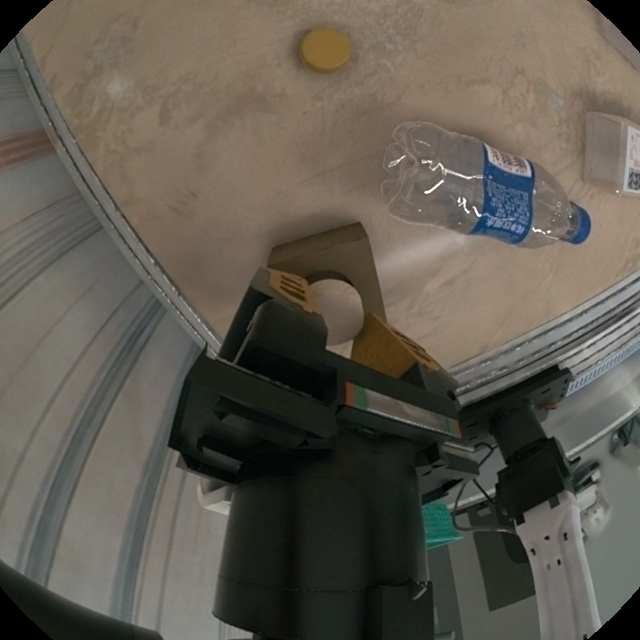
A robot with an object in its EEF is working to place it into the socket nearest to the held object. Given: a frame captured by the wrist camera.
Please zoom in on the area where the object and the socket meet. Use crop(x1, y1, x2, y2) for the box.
crop(210, 230, 360, 380)
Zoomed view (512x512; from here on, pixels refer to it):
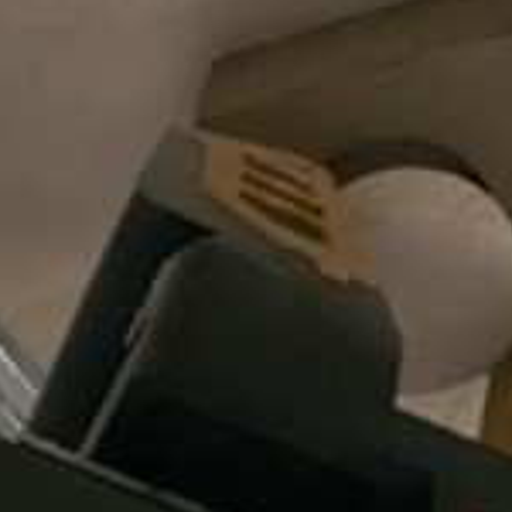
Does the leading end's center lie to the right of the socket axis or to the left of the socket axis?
Right
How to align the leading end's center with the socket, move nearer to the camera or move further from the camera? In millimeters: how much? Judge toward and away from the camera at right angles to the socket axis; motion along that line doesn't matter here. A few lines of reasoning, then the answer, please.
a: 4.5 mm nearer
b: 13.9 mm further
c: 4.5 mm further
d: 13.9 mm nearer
Leading end at (408, 264), socket at (395, 225)
Gap along the axis ≈ 19.6 mm
Pushed straight in, it lands at (402, 203)
Its miss has a component of 20.8 px nearer to the camera
Scale that way ≈ 4.67 px/mm
Offset = 20.8 / 4.67 = 4.5 mm
Final answer: c
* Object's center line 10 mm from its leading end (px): (411, 299)
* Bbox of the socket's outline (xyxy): [296, 136, 495, 305]
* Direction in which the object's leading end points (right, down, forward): [-0.01, -0.59, 0.81]
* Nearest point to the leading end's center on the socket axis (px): (400, 287)
